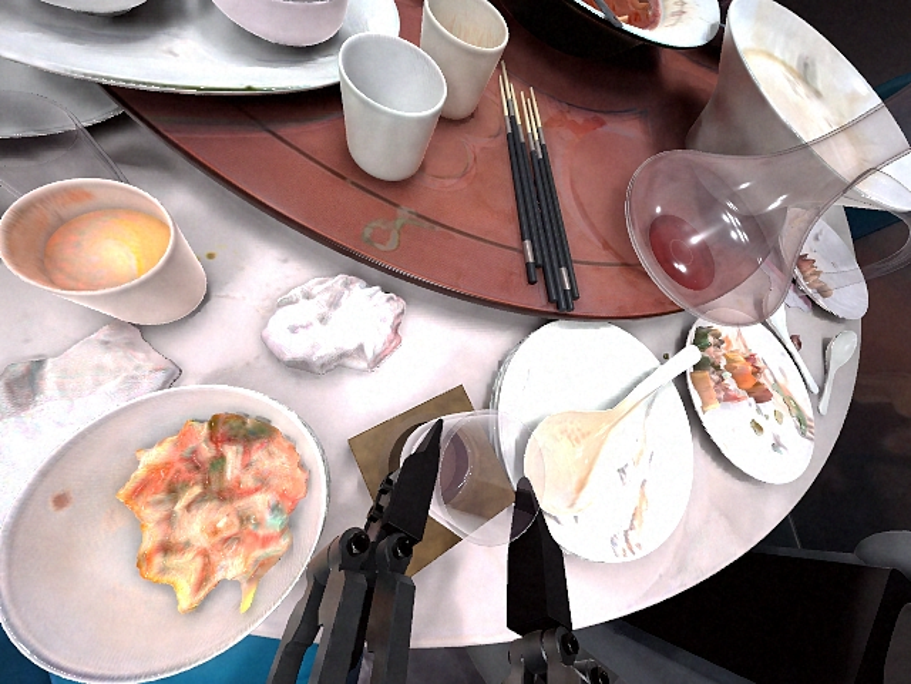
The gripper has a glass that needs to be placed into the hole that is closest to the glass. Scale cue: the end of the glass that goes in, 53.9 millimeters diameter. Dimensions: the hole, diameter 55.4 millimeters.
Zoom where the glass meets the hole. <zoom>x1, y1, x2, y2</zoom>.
<zoom>360, 380, 530, 550</zoom>
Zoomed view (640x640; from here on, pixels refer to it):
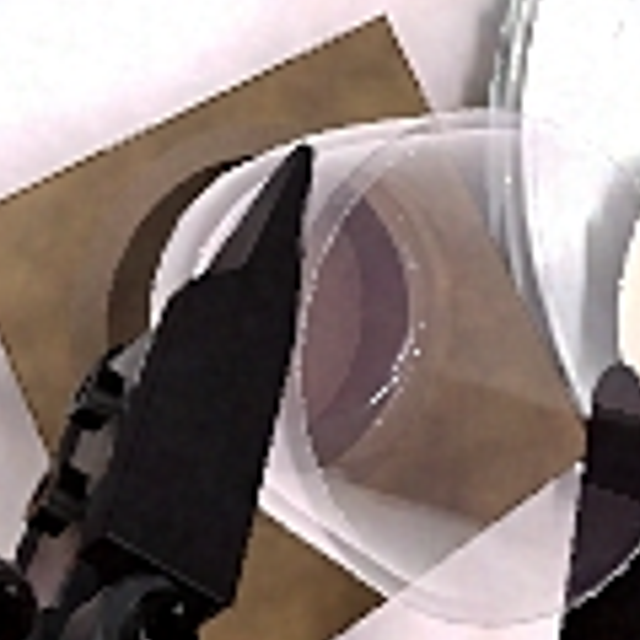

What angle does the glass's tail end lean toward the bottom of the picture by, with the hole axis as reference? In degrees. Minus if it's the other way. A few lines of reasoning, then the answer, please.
Leading end at (295,305)
50 mm back along its center line: (434,337)
If it were straight, that would be at (397,328)
The difference has a component of 9.9 px toward the bottom of the picture
At about 8.5 px/mm, that's 9.9 / 8.5 = 1.2 mm
Its tail end leans asin(1.2 / 50) = 1° that way, so its leading end points toward the top of the picture
Answer: 1

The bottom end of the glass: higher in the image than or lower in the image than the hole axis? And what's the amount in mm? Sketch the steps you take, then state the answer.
Leading end at (295,305), hole at (263,314)
Gap along the axis ≈ 20.0 mm
Pushed straight in, it lands at (266,299)
Its miss has a component of 15.8 px toward the top of the picture
Scale that way ≈ 5.96 px/mm
Offset = 15.8 / 5.96 = 2.7 mm
Answer: higher, 2.7 mm

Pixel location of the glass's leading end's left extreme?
(148,309)

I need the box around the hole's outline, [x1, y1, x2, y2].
[106, 155, 409, 487]

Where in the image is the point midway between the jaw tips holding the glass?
(462,255)

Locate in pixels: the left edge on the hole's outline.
(106,318)

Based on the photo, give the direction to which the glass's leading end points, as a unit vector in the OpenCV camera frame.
[-0.40, 0.25, 0.88]

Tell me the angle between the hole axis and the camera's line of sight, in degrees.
14°

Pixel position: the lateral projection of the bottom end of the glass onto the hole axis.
(292,322)
